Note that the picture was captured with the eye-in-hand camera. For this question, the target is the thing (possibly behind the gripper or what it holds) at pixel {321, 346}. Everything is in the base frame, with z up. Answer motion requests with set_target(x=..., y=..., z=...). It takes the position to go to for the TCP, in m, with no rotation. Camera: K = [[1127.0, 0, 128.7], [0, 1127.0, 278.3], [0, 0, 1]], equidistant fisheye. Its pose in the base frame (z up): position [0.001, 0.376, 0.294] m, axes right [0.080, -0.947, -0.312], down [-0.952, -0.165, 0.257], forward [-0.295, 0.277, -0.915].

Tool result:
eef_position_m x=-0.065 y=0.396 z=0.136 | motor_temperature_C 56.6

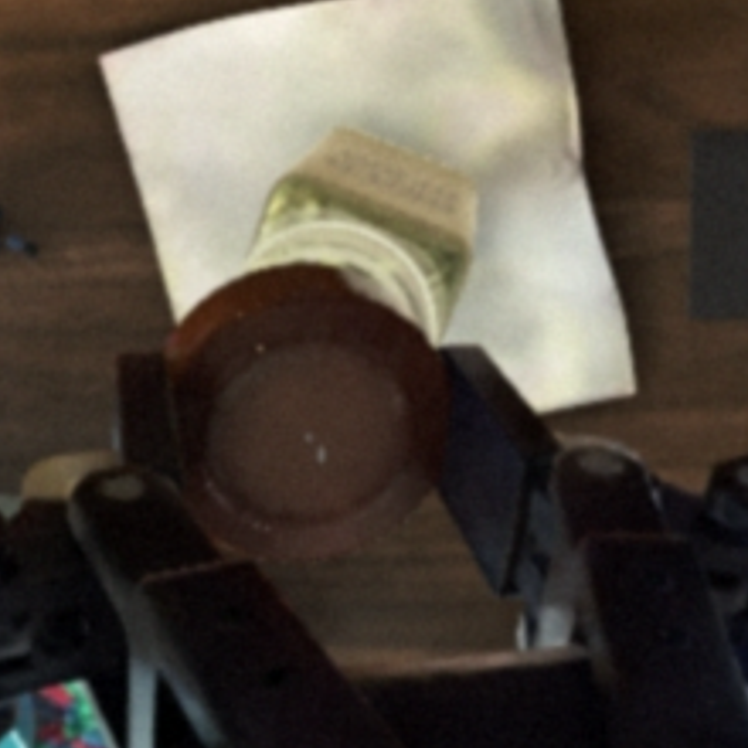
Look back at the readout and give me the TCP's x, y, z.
x=-0.065 y=0.396 z=0.136
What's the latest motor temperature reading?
56.6 C
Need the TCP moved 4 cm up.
set_target(x=-0.065, y=0.396, z=0.176)
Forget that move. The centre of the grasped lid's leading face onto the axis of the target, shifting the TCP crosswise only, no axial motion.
set_target(x=-0.065, y=0.396, z=0.136)
